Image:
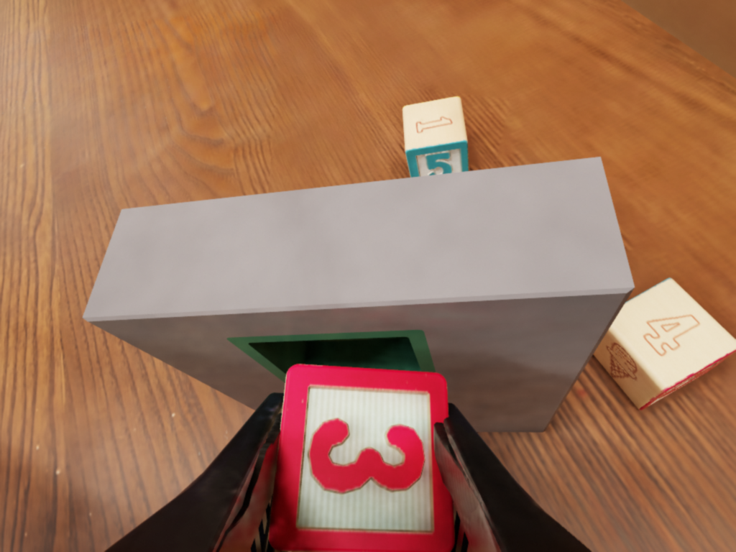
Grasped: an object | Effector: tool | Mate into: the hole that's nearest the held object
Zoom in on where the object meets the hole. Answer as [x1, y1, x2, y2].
[150, 130, 570, 550]
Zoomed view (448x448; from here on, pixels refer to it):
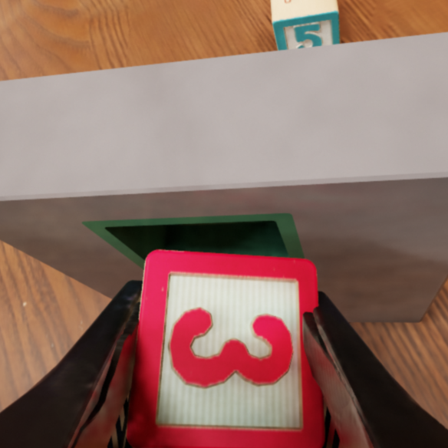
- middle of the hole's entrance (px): (209, 252)
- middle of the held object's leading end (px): (223, 274)
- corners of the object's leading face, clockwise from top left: (147, 247), (316, 258), (280, 294), (151, 287)
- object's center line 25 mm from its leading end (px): (218, 416)
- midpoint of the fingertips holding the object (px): (225, 311)
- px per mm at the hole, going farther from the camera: 1.3
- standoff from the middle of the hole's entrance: 8 mm
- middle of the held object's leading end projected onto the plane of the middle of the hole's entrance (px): (225, 236)
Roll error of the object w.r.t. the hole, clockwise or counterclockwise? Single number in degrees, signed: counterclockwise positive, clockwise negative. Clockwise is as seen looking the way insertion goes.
-19
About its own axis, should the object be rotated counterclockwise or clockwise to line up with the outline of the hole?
counterclockwise
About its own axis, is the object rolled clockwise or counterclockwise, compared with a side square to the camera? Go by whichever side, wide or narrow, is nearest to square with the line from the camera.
clockwise
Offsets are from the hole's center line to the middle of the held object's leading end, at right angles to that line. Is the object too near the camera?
Yes
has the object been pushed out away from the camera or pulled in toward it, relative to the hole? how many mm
pulled in toward the camera, 11 mm
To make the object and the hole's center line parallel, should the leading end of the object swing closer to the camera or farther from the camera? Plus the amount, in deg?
farther, 1 degree
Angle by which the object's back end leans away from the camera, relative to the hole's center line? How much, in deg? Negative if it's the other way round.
1
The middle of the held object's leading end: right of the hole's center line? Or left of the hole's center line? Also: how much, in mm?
right, 3 mm
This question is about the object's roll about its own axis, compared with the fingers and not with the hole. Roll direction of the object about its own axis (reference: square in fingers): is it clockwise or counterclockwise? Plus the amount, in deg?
clockwise, 6 degrees
